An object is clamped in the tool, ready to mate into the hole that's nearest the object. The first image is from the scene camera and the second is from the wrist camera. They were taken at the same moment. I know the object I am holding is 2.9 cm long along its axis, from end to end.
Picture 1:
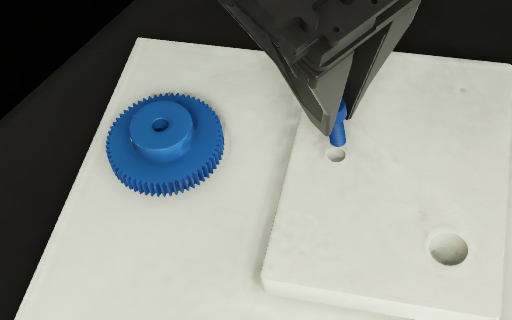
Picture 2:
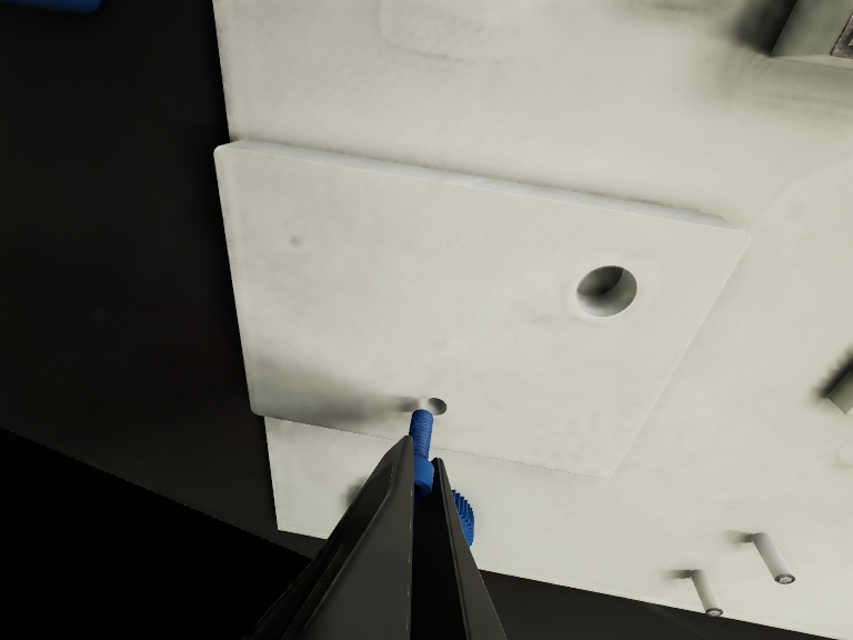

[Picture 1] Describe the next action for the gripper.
Swing the object's back end 6° right, pivoting on its leading end. Shift the object 0.08 cm left and 0.39 cm to the near side. Then guide it straight in.
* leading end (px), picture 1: (338, 141)
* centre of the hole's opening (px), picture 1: (336, 154)
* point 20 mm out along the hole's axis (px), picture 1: (336, 130)
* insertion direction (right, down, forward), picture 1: [0.08, 0.59, 0.80]
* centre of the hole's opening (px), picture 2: (435, 407)
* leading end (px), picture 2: (422, 416)
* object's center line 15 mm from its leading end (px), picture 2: (417, 451)
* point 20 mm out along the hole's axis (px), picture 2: (428, 448)
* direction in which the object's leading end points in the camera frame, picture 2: [0.12, -0.61, 0.78]
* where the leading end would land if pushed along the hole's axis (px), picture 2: (424, 404)
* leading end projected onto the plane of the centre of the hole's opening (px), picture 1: (338, 148)
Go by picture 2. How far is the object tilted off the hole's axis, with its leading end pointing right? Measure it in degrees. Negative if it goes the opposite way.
-1
